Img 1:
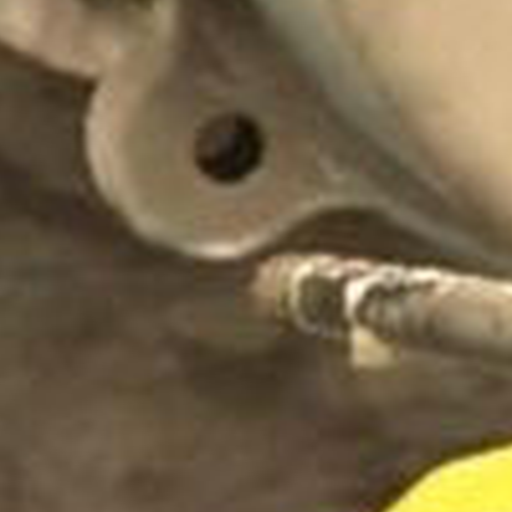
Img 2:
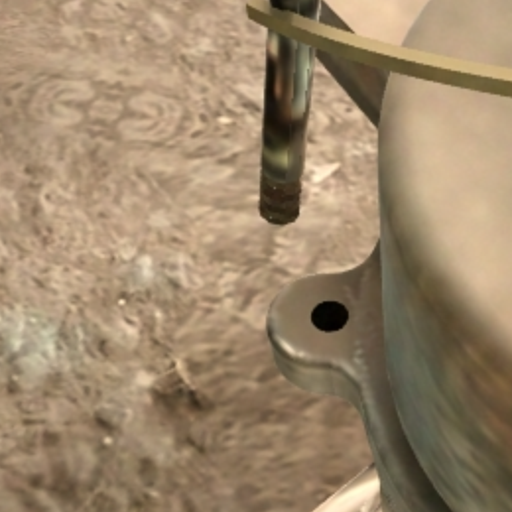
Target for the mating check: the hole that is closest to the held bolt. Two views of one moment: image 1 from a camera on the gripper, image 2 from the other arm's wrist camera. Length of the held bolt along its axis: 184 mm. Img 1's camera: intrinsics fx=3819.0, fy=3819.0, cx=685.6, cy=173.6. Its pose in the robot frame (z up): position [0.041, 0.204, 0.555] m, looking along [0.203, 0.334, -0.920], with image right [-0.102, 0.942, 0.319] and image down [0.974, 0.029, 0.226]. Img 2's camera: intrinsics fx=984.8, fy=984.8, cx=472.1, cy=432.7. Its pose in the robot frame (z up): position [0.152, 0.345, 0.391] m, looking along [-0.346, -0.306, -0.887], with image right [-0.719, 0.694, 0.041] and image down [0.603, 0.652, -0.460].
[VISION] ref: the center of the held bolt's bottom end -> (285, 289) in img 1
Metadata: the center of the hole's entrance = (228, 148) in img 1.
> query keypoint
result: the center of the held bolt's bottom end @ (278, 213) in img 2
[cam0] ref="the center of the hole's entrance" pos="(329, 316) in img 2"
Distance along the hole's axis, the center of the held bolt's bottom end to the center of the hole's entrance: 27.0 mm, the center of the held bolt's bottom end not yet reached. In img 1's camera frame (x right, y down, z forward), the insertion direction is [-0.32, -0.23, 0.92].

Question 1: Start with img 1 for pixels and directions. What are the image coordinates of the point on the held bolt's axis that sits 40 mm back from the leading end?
(451, 317)

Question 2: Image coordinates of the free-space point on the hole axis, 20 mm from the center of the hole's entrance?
(284, 207)

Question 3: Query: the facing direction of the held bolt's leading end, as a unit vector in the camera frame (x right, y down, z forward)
[-0.36, -0.02, 0.93]

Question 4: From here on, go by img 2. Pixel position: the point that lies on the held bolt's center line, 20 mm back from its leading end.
(288, 84)

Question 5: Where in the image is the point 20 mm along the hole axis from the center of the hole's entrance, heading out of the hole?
(317, 234)

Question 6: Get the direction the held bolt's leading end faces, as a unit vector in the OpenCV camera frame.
[-0.21, 0.56, 0.80]

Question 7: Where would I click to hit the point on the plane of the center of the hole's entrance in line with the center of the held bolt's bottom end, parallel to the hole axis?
(302, 328)

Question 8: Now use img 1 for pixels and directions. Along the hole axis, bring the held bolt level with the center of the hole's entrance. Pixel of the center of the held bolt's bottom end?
(209, 203)

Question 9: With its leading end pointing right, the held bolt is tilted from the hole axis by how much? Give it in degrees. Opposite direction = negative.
-3

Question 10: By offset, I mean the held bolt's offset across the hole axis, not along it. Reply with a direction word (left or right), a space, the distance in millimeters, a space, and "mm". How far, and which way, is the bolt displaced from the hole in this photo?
left 1.6 mm

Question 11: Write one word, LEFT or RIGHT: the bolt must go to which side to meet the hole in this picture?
RIGHT

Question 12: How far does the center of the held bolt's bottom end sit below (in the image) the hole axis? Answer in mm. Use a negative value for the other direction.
4.4

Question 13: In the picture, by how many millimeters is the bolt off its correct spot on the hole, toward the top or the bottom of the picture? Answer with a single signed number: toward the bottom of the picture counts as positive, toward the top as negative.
+4.4 mm

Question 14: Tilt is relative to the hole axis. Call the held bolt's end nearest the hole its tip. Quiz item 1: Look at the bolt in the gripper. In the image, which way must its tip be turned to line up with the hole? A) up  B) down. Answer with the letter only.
A

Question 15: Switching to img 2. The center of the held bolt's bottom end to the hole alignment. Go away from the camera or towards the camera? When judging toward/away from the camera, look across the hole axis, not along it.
Away

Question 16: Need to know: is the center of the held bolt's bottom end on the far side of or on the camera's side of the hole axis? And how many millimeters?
Camera's side, 1.4 mm
